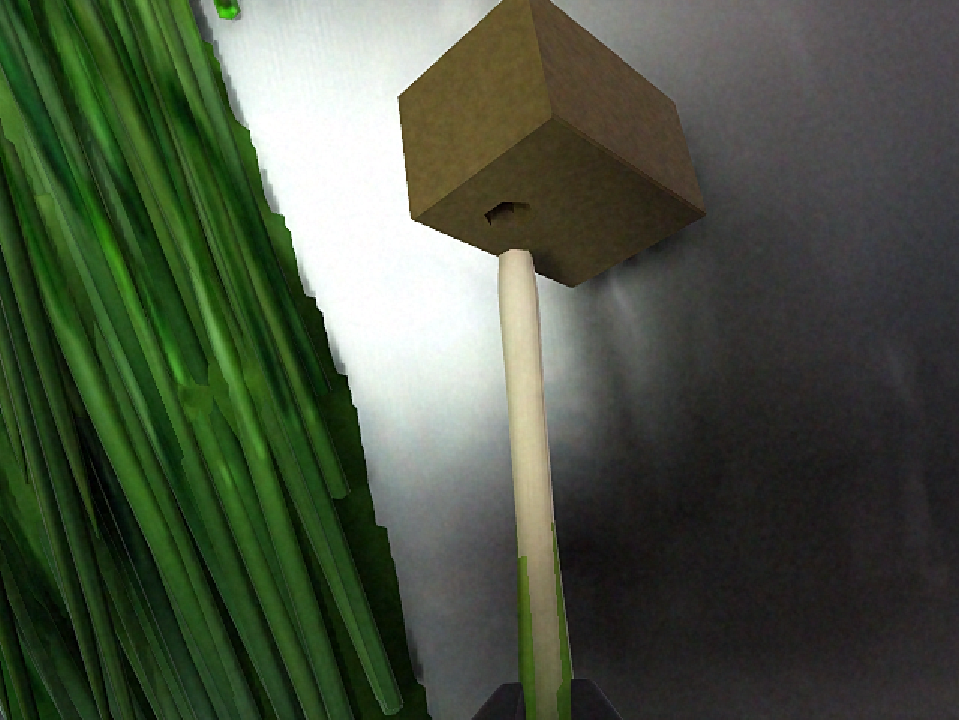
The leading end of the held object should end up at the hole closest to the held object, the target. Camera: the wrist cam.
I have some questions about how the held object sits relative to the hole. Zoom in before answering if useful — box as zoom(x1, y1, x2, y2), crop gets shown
zoom(400, 140, 670, 410)
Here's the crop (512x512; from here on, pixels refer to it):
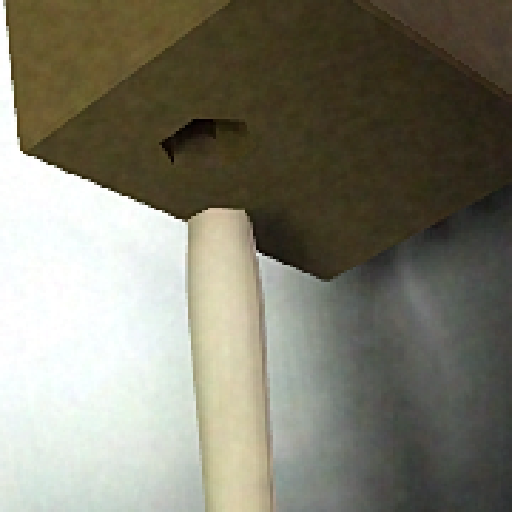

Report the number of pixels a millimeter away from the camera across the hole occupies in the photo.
6.1

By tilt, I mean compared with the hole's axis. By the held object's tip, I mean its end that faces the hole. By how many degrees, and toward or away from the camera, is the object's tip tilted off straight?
3.9 degrees, toward the camera.

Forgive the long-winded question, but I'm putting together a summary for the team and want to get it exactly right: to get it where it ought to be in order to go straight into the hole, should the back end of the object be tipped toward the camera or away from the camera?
Toward

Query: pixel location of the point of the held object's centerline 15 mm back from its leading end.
[230, 365]

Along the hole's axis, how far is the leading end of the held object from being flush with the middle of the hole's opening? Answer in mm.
7.1 mm

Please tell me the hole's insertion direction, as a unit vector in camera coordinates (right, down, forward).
[-0.12, -0.91, 0.39]

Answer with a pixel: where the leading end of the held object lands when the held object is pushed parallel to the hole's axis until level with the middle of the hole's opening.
[207, 143]

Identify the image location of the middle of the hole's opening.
[208, 144]

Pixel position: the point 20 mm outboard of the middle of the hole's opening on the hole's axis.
[241, 338]

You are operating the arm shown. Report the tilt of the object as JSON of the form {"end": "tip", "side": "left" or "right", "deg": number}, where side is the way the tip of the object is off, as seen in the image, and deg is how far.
{"end": "tip", "side": "right", "deg": 4.6}

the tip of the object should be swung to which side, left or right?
left

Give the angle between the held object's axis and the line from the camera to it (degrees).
63.2

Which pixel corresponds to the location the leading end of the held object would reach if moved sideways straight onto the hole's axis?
[219, 210]

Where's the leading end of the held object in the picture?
[218, 209]

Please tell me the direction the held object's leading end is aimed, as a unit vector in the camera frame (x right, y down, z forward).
[-0.05, -0.95, 0.32]
